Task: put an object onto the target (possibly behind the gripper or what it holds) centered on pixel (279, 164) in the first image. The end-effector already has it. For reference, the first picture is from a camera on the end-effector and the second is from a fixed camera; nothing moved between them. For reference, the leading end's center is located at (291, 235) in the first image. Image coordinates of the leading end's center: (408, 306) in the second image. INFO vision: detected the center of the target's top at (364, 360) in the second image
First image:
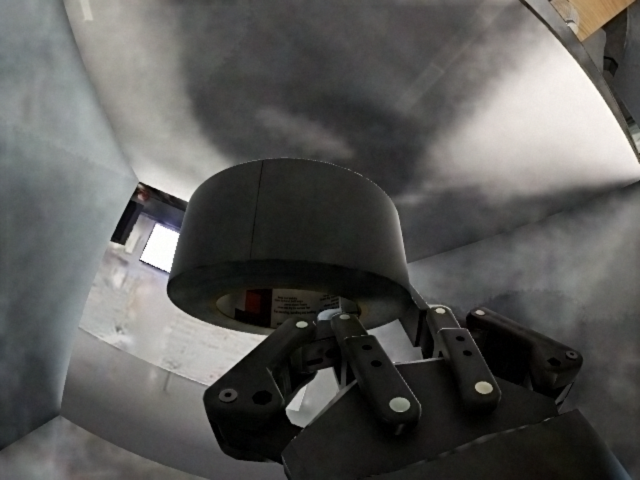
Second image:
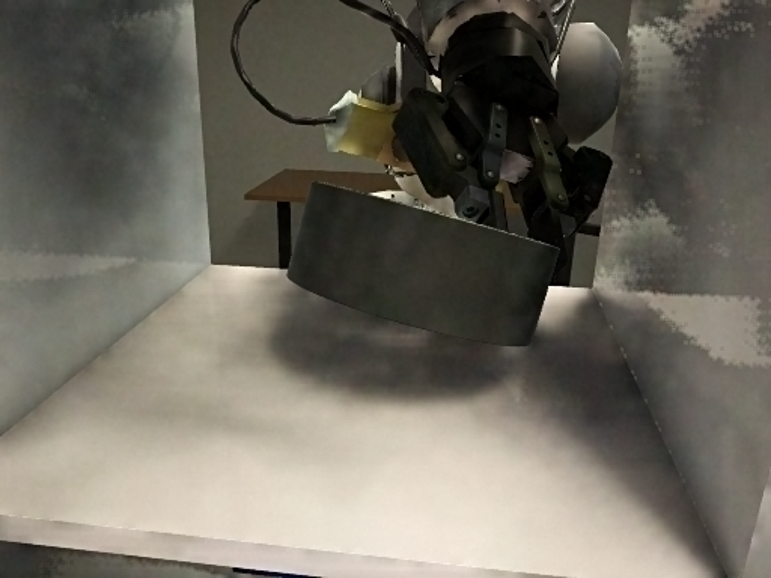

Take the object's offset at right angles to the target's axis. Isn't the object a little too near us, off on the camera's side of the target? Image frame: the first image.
No

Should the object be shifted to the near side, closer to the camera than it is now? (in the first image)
Yes

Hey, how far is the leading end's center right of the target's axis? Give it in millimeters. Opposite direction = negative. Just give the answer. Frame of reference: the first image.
23.1

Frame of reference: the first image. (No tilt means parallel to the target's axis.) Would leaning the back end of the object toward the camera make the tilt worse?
Yes

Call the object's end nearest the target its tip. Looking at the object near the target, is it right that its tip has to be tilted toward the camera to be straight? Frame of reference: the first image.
Yes
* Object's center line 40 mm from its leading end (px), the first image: (288, 298)
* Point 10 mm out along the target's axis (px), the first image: (273, 177)
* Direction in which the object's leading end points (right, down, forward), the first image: [0.00, -0.86, 0.51]
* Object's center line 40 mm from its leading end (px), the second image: (429, 231)
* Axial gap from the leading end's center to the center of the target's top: 36.7 mm
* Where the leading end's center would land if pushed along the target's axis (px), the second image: (406, 371)
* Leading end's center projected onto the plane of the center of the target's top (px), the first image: (309, 185)
